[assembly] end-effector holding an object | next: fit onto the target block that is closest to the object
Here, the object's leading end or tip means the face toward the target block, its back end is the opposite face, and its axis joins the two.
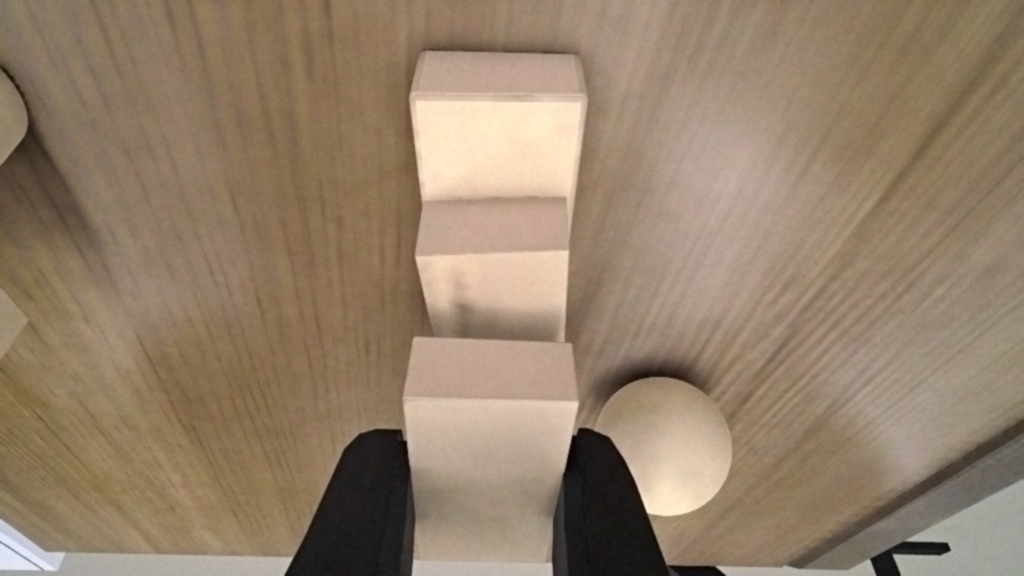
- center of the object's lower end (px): [487, 435]
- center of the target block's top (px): [499, 348]
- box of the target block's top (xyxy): [411, 248, 570, 417]
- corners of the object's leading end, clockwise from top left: [413, 335], [572, 340], [542, 508], [425, 506]
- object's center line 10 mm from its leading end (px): [487, 476]
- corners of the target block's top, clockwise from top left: [411, 254], [570, 248], [561, 413], [450, 417]
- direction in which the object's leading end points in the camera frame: [-0.01, -0.66, 0.75]
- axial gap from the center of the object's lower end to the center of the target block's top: 13.9 mm
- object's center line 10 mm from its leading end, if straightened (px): [487, 479]
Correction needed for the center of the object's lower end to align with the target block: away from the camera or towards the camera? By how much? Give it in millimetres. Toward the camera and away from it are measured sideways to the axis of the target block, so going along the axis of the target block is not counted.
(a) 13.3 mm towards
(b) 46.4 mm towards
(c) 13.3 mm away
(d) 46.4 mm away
a
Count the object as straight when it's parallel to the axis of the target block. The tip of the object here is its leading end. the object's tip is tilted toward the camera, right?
no
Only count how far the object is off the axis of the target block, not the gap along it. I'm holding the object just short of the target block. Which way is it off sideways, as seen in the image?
Left.
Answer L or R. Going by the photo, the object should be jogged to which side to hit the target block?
R
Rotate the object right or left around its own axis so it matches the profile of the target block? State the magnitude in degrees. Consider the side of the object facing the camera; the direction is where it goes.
left, 6°
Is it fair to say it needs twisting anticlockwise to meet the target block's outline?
Yes
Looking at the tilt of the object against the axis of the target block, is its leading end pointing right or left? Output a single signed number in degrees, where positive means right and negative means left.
0
